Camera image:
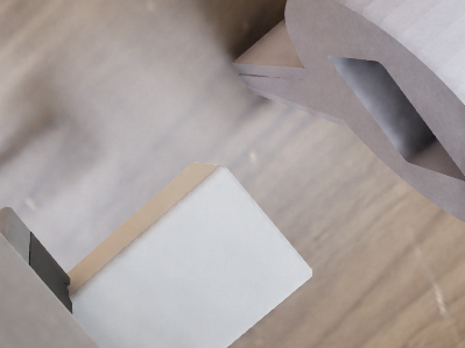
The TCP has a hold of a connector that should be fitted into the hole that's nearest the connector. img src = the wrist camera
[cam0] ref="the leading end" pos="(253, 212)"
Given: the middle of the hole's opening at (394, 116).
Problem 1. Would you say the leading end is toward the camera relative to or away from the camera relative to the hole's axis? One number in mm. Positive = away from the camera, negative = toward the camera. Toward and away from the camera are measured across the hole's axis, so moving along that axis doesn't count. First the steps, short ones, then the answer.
Leading end at (253, 212), hole at (394, 116)
Gap along the axis ≈ 25.2 mm
Pushed straight in, it lands at (387, 101)
Its miss has a component of 4.9 px toward the camera
Scale that way ≈ 2.1 px/mm
Offset = 4.9 / 2.1 = 2.3 mm
So: -2.3
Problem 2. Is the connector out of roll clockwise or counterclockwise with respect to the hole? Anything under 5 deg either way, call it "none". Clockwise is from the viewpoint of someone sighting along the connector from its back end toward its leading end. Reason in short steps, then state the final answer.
Across its leading end, its midline runs from (208, 160) to (297, 264)
Matched to the hole, that would run from (210, 161) to (293, 263)
So it's rolled about 7° counterclockwise
So: counterclockwise
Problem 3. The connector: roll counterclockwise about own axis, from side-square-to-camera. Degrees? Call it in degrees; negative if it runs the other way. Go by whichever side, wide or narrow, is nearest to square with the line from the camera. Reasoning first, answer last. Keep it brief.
Across its leading end, its midline runs from (208, 160) to (297, 264)
Square to the camera, that would run from (204, 161) to (303, 265)
So it's rolled about 17° clockwise
So: -17
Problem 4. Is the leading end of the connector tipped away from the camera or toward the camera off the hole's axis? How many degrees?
4 deg away
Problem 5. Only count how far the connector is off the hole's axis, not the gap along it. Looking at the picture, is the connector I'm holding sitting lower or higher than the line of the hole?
higher
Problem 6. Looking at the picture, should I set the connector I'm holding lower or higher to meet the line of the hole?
lower
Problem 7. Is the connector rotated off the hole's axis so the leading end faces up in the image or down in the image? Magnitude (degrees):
1 deg up
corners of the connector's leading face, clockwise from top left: (194, 158), (223, 162), (318, 273), (278, 256)
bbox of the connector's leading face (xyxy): [194, 158, 318, 273]
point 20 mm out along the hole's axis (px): (288, 203)
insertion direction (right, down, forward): [0.76, -0.65, -0.09]
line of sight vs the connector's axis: 80 deg
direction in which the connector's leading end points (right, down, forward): [0.75, -0.66, -0.02]
